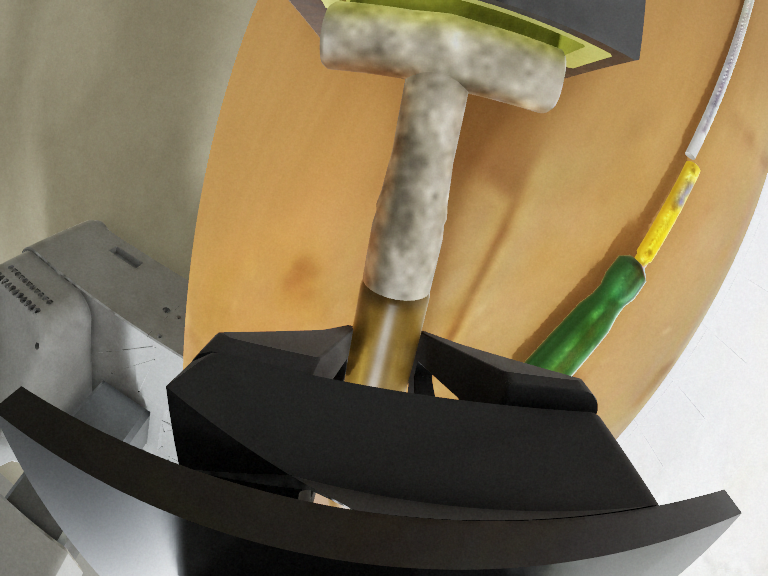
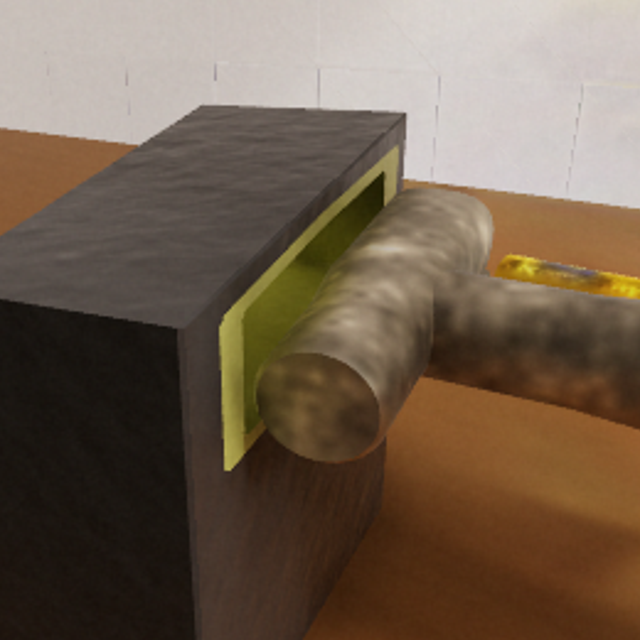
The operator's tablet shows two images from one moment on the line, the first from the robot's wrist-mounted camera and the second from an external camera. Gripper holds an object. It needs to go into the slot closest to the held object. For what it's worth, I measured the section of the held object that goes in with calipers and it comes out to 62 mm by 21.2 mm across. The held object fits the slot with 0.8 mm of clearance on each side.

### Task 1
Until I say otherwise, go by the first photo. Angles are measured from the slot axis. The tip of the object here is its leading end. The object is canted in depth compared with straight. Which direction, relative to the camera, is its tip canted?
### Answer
Toward the camera
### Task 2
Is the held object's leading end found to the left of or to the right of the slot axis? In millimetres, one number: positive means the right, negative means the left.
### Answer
-3
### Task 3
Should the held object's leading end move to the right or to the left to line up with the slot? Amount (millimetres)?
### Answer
3 mm right
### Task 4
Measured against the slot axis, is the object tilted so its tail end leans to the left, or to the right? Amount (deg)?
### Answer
1° right
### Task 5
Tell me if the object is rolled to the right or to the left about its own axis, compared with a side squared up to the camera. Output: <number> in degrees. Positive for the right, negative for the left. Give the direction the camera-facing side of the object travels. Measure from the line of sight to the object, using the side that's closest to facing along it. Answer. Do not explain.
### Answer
+4
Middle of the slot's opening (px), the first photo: (462, 16)
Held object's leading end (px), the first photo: (450, 16)
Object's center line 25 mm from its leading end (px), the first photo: (433, 101)
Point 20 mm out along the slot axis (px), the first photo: (448, 82)
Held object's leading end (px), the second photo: (319, 300)
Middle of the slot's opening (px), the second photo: (321, 291)
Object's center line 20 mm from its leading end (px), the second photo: (443, 325)
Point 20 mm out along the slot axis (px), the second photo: (444, 307)
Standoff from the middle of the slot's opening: 1 mm
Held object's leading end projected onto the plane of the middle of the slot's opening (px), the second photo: (314, 300)
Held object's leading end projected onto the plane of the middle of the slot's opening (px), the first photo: (450, 14)
